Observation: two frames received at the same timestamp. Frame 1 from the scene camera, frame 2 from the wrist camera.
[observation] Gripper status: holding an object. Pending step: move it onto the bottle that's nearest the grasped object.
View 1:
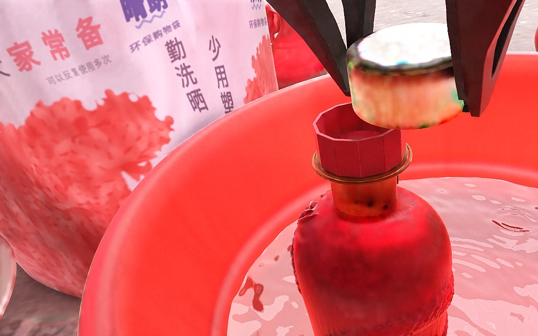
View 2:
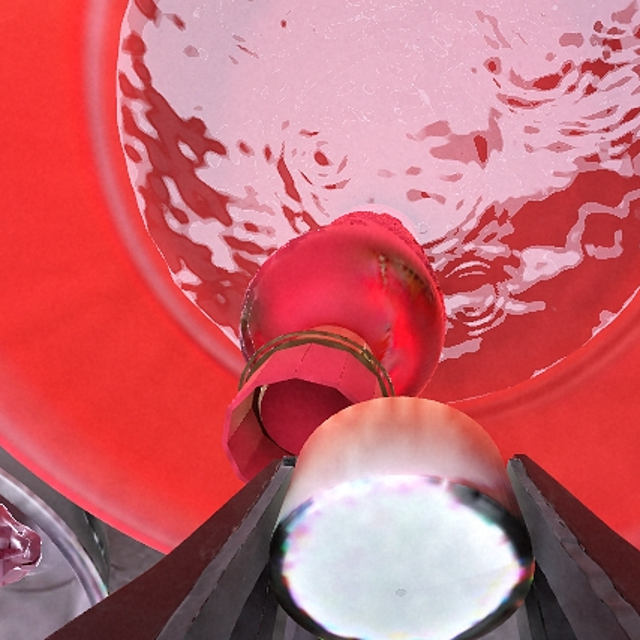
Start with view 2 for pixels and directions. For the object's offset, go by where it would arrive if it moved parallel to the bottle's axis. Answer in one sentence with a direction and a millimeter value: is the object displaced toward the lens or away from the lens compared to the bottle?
It is displaced 5.6 mm toward the lens.

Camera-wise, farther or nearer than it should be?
Nearer

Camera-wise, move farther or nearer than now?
Farther

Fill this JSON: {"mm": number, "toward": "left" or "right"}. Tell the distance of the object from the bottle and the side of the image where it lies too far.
{"mm": 24.1, "toward": "right"}

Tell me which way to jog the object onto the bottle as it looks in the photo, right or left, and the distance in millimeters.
Left, 24.1 millimeters

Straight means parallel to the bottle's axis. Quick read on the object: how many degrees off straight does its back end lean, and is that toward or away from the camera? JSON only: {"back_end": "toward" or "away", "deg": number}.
{"back_end": "away", "deg": 4}

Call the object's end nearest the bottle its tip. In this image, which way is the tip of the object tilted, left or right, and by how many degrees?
Left, 3 degrees

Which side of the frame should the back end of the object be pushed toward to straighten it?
Left
